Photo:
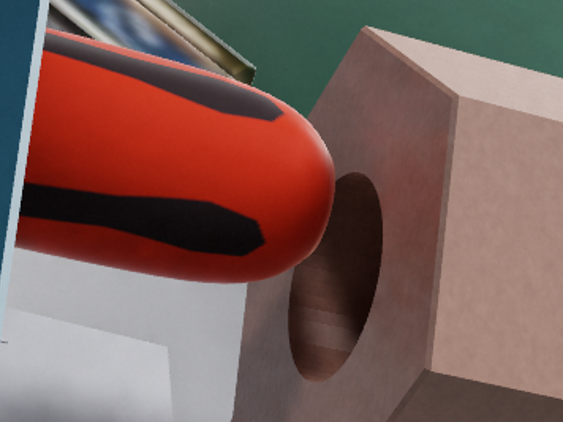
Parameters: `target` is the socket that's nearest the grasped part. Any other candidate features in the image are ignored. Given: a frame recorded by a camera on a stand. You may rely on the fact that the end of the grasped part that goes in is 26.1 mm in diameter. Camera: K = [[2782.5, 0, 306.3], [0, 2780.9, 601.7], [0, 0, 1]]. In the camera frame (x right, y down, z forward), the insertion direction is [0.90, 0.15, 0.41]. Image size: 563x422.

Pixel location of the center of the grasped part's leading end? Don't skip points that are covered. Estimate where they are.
[322, 207]
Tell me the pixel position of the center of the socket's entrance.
[333, 277]
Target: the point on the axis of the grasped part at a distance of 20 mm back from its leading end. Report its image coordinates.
[170, 171]
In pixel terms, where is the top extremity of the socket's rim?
[358, 172]
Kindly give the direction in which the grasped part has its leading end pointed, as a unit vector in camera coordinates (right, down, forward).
[0.93, 0.17, 0.33]
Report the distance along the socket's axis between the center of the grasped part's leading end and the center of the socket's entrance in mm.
4 mm
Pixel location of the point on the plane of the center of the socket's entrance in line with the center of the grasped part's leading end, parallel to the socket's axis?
[352, 214]
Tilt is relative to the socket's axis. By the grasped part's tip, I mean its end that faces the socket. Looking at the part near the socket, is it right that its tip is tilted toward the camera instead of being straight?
Yes
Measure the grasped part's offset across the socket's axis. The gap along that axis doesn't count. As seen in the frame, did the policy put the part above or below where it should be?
Above
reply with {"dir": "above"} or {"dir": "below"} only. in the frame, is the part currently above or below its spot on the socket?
{"dir": "above"}
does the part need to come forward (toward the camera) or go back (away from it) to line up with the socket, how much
back, 1 mm
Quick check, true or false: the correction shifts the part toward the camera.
False
